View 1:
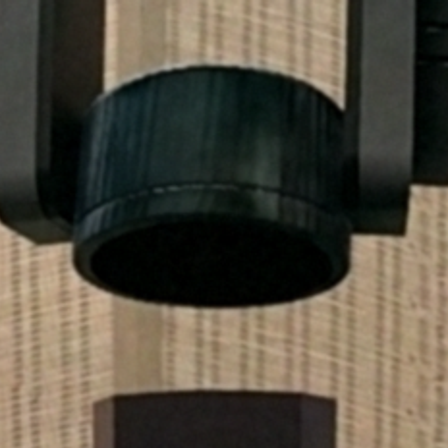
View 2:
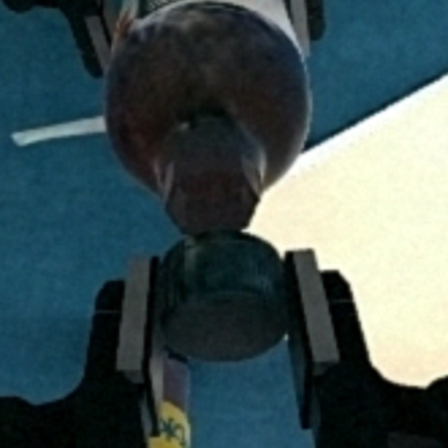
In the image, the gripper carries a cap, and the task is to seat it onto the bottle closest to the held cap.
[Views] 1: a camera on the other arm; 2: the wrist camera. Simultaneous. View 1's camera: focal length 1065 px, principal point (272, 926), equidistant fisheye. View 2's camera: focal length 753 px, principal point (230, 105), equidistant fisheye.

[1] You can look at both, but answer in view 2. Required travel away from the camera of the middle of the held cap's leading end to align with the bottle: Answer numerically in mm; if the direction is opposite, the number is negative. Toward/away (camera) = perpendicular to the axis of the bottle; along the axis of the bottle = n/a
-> -8
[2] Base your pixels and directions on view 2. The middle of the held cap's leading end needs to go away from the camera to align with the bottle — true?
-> No
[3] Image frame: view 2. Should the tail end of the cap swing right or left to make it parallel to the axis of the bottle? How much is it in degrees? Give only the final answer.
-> 0°
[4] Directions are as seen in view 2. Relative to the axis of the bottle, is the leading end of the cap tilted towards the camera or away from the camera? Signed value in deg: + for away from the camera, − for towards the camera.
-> -10
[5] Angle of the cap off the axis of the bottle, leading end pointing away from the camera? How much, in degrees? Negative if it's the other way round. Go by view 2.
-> -10
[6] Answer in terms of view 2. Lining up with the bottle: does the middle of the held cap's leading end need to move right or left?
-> Left
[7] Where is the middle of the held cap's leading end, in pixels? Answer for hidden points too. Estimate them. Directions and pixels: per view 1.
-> (211, 267)
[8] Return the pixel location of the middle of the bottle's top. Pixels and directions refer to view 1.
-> (215, 397)
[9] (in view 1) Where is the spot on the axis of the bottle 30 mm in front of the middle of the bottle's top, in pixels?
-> (218, 121)
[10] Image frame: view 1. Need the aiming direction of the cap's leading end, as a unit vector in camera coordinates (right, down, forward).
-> [-0.02, 0.97, 0.24]
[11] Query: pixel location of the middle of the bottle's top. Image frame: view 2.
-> (211, 205)
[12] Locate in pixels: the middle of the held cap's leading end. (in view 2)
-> (221, 268)
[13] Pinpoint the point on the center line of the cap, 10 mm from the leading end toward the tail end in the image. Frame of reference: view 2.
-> (223, 301)
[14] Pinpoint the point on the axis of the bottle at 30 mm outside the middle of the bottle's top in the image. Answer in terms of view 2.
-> (214, 285)
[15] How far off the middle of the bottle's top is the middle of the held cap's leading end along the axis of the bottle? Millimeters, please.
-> 15 mm
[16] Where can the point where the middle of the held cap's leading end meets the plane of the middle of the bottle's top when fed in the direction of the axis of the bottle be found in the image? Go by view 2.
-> (219, 229)
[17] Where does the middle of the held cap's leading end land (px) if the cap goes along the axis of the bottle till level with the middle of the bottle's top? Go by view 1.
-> (209, 402)
